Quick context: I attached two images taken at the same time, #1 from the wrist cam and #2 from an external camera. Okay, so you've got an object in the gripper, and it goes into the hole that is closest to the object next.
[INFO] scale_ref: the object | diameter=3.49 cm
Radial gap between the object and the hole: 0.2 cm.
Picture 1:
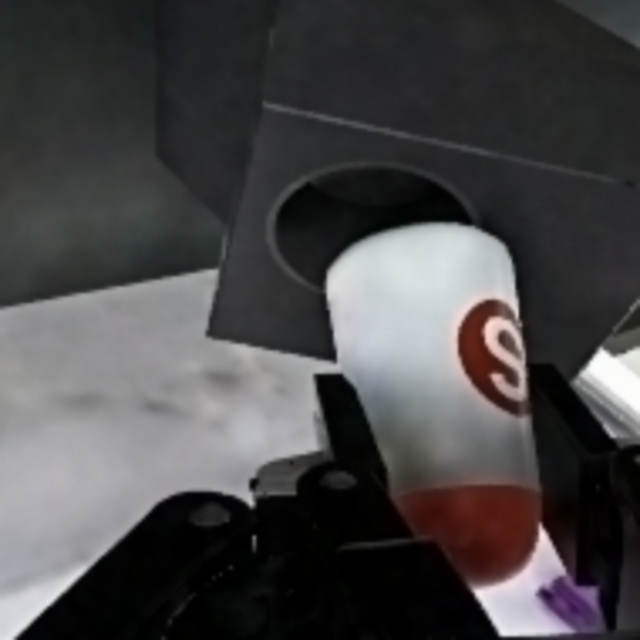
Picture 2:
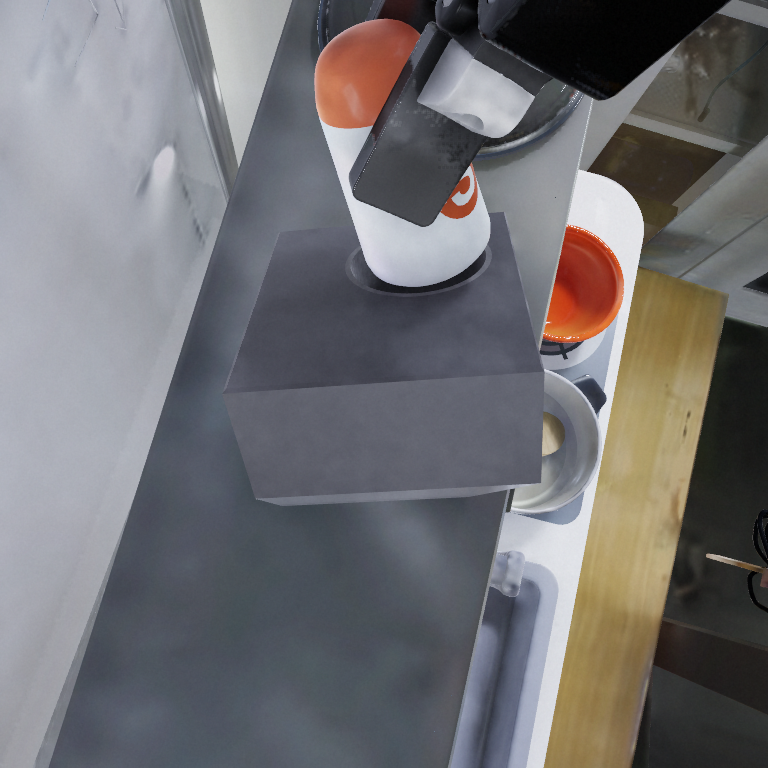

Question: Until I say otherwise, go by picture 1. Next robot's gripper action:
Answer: Tilt the object's back end 8 degrees to the left and 13 degrees toward the viewer, pivoting on its leading end. Shift the object 8.4 mm to the left and 1.7 mm away from the viewer. Then push it straight in.
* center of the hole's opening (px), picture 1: (372, 238)
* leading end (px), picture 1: (415, 261)
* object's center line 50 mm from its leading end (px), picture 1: (455, 528)
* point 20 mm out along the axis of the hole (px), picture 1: (368, 320)
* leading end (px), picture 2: (429, 248)
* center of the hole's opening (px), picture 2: (417, 258)
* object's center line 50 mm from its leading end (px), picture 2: (373, 76)
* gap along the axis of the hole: 6.9 mm
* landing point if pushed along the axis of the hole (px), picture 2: (431, 270)
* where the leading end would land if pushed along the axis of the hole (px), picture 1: (415, 234)

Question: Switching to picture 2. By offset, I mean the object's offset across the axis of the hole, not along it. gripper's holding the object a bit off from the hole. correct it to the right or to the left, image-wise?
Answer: to the left

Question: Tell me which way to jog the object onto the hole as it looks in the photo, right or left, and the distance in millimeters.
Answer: Left, 3.6 millimeters
